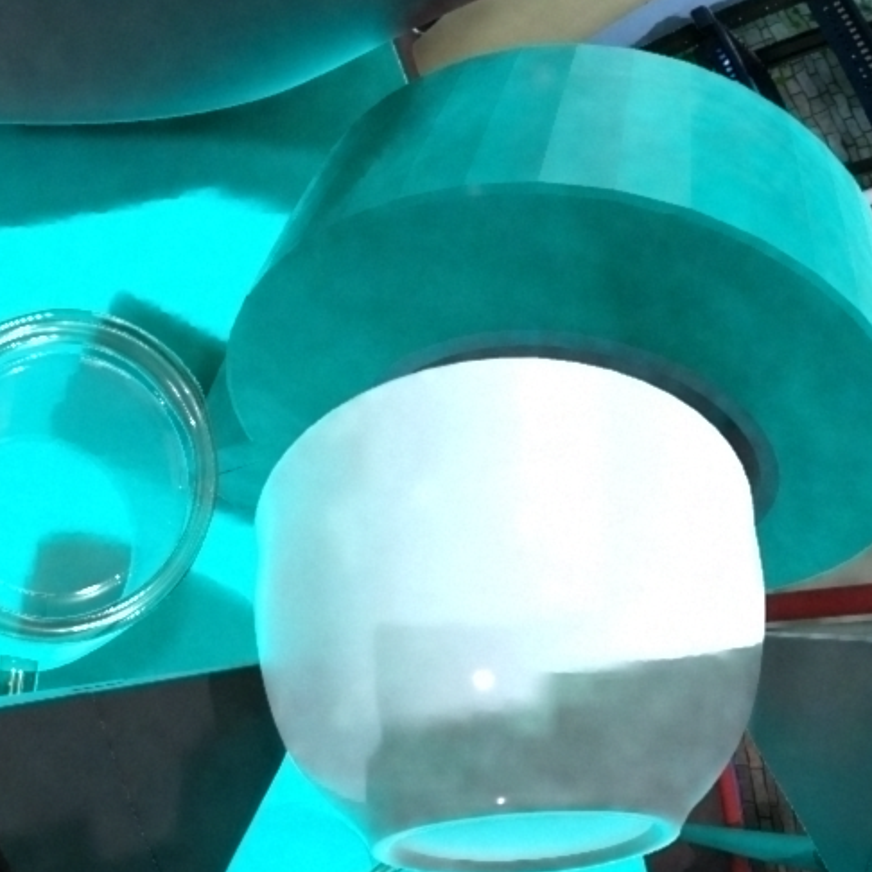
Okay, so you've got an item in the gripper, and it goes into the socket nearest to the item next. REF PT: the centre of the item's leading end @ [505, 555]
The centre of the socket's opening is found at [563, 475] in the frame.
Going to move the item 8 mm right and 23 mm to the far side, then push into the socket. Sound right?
No. Tilt the item's rear end 13° left and 14° to the far side, pivoting on its leading end. Then make that move, and guide it straight in.
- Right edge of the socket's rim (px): [748, 515]
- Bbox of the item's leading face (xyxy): [257, 356, 748, 668]
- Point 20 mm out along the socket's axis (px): [549, 558]
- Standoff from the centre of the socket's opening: 31 mm
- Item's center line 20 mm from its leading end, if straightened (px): [483, 670]
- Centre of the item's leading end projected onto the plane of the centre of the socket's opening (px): [535, 407]
